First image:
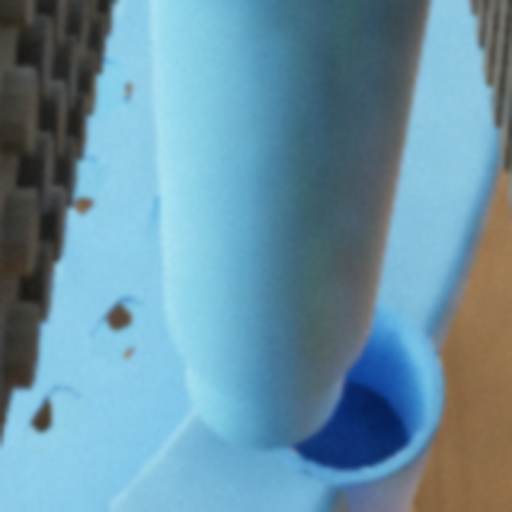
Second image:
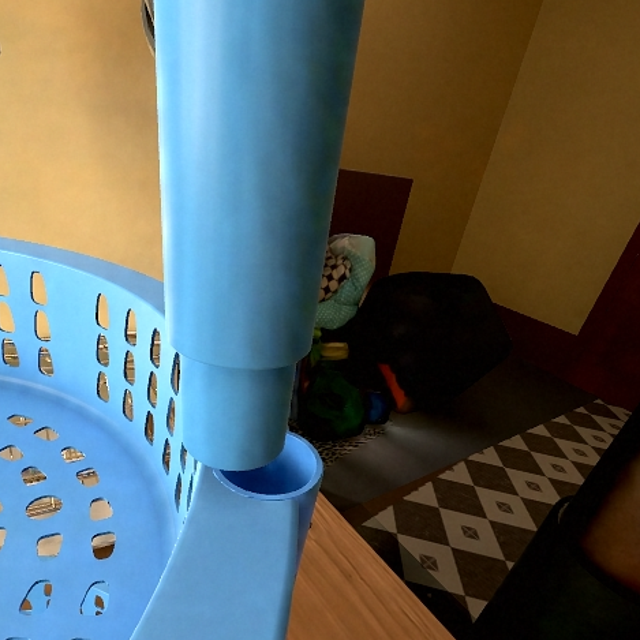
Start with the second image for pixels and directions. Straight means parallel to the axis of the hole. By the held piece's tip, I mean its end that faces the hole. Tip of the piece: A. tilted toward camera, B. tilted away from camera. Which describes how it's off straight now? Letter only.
A

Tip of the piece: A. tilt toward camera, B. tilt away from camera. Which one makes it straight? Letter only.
B

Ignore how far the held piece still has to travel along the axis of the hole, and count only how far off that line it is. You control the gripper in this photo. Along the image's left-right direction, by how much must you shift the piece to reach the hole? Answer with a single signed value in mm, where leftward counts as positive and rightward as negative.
-6.3 mm

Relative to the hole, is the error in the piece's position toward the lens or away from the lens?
Toward the lens

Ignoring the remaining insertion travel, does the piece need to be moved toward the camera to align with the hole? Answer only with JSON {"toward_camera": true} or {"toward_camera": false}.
{"toward_camera": false}
